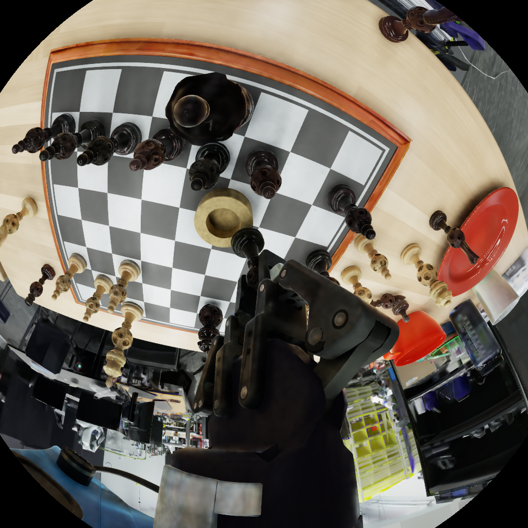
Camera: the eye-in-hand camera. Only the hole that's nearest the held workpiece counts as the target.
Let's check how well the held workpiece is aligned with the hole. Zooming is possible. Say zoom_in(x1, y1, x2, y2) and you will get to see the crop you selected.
zoom_in(170, 170, 310, 310)
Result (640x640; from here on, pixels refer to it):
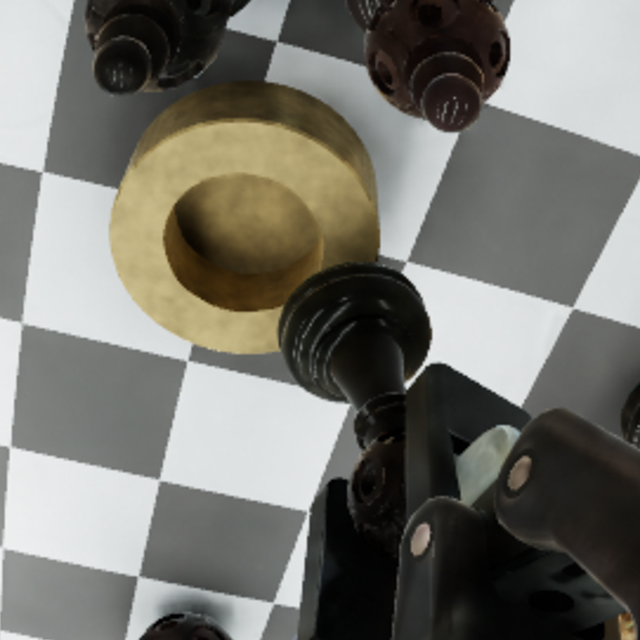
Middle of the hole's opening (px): (243, 245)
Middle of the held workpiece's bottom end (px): (350, 320)
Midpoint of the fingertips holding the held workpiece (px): (419, 455)
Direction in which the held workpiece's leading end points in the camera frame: [-0.29, -0.70, 0.65]
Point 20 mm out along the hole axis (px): (234, 304)
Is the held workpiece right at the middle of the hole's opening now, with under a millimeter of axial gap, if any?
No
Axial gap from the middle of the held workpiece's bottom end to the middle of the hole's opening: 9 mm
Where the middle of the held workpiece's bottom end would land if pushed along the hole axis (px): (350, 294)
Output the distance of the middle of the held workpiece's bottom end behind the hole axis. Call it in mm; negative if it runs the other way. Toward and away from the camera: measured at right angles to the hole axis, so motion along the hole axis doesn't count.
10
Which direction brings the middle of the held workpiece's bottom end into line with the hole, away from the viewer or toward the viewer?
Toward
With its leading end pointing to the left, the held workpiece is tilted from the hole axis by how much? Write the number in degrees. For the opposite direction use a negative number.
13.5
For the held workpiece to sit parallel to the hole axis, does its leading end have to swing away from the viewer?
Yes
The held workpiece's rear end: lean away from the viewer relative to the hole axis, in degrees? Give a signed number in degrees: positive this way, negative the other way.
4.3
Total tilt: 14.2°
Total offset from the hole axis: 23 mm
